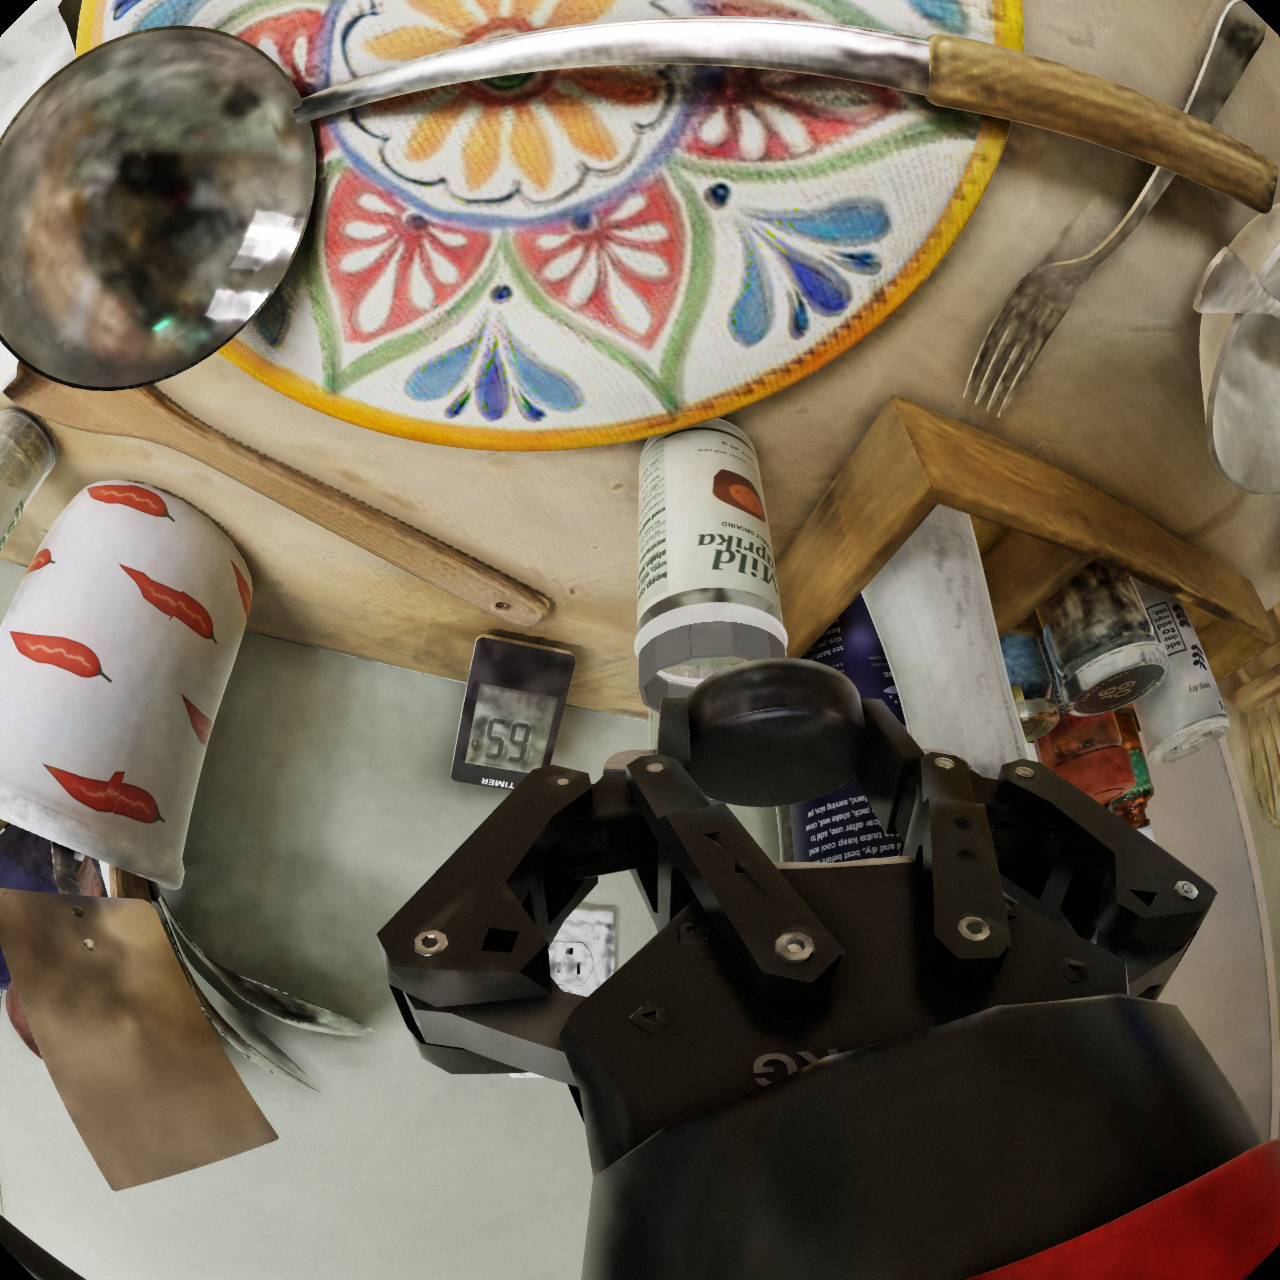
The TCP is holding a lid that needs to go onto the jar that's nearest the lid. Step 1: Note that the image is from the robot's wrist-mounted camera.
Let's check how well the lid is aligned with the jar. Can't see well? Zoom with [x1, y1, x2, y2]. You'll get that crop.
[540, 460, 980, 900]
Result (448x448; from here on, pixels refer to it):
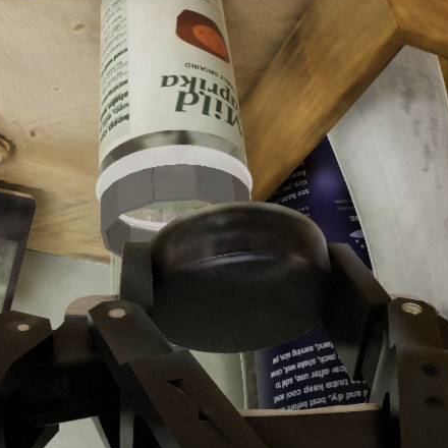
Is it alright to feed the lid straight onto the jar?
Not yet. Tilt the lid's back end 11 degrees farther from the camera, pivoting on its leading end. Shift the lid 15.9 mm left and 6.1 mm farther from the camera. Then push it straight on.
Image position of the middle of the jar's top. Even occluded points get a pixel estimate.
(177, 236)
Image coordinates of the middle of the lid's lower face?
(234, 261)
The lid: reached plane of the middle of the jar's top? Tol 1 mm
No
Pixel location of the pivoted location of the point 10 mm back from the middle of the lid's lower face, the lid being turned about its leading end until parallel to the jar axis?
(238, 295)
